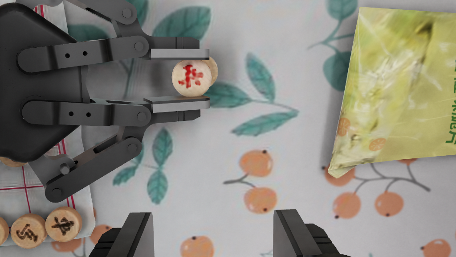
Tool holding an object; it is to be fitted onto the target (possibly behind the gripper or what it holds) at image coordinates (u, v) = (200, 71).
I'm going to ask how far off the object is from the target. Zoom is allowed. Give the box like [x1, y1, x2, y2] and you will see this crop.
[170, 10, 270, 110]
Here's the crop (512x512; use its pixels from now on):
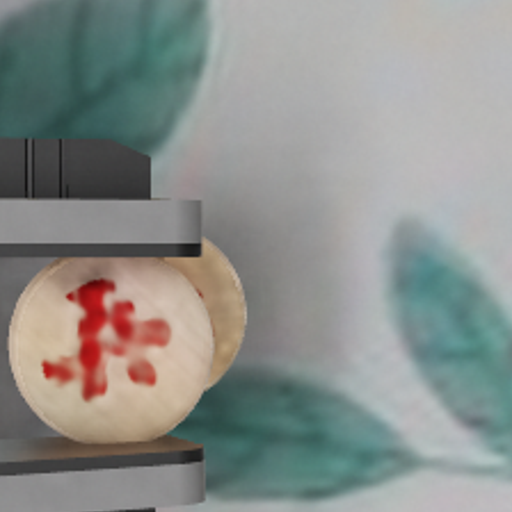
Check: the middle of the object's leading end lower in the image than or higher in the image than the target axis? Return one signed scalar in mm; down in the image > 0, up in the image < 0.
2.2
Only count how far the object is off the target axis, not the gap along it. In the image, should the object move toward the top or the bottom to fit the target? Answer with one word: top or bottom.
top
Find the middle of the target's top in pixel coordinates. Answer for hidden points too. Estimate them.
(154, 316)
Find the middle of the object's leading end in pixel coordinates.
(106, 343)
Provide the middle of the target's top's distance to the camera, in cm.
33.2 cm
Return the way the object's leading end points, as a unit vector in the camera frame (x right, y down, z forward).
[-0.19, -0.17, 0.97]
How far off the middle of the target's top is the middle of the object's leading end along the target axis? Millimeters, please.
Can't tell exactly when looking along the axis: about 16 to 50 mm. A look from the side would settle it.
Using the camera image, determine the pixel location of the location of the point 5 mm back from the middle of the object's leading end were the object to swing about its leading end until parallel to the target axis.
(104, 346)
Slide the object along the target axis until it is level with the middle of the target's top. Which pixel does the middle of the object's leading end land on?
(113, 332)
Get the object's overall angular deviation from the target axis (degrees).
9°
